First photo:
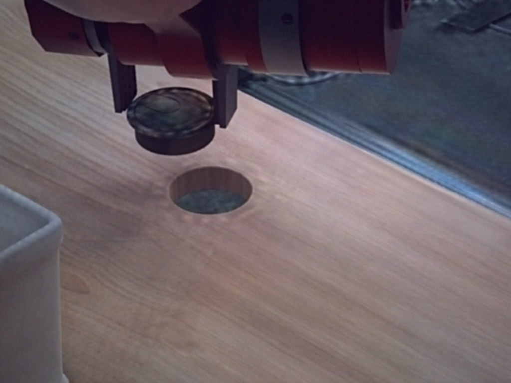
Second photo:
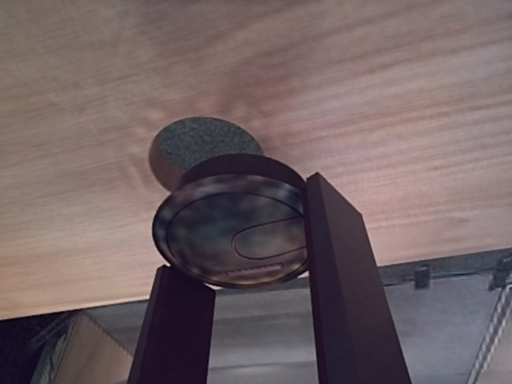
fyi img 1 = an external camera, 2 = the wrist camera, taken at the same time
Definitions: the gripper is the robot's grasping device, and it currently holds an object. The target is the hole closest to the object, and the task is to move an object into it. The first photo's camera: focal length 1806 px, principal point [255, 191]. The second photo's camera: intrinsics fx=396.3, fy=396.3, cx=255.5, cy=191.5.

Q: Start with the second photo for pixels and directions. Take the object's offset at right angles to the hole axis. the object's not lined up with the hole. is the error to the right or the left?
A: to the right

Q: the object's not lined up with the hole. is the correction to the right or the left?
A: to the left

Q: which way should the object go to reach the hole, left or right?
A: left

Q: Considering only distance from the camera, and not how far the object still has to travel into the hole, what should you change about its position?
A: Move it farther from the camera

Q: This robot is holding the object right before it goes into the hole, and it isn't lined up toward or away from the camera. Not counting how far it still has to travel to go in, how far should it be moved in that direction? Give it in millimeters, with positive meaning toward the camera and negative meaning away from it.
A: -14 mm

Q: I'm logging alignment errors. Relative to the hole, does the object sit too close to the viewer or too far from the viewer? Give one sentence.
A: It sits too close to the viewer.
